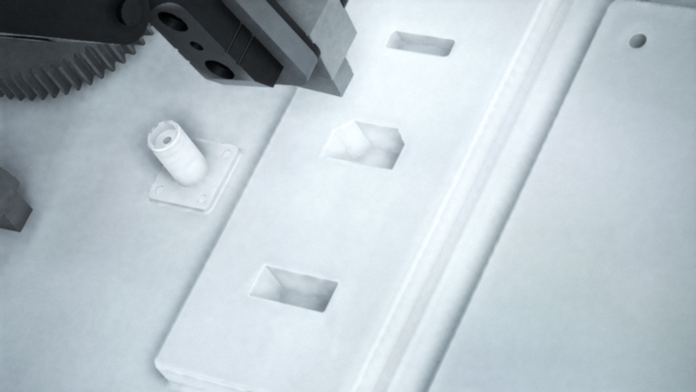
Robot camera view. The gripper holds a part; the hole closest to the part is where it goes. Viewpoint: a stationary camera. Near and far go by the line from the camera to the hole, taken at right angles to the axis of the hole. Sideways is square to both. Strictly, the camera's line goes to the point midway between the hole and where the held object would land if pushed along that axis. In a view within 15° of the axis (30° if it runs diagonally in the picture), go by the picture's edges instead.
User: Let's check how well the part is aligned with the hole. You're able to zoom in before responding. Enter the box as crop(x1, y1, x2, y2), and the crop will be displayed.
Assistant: crop(220, 0, 460, 240)
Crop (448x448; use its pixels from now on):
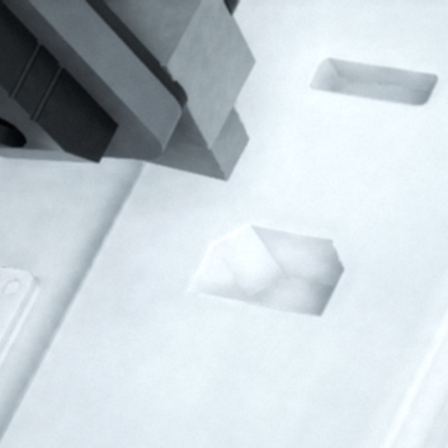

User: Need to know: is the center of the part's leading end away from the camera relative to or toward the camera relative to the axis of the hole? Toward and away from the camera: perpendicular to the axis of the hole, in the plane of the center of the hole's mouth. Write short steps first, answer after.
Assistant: Bottom at [179, 137], hole at [270, 267]
Gap along the axis ≈ 24.7 mm
Pushed straight in, it lands at [263, 259]
Its miss has a component of 10.6 px away from the camera
Scale that way ≈ 6.35 px/mm
Offset = 10.6 / 6.35 = 1.7 mm
Final answer: away

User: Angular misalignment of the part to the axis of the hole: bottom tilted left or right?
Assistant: left

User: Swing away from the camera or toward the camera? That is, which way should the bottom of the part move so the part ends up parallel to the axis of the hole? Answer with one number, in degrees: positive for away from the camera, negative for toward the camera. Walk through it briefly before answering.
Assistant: If it were straight, the part would be seen about 44° from end-on
It's seen about 39° from end-on
Its top leans 44 - 39 = 5° toward the camera, so its bottom points away from the camera
Final answer: -5

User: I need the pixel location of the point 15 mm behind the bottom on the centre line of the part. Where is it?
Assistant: [138, 60]

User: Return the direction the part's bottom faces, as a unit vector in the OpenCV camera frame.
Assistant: [0.29, 0.52, 0.80]

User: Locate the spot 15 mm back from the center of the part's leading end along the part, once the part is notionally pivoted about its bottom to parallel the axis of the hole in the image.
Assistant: [124, 58]
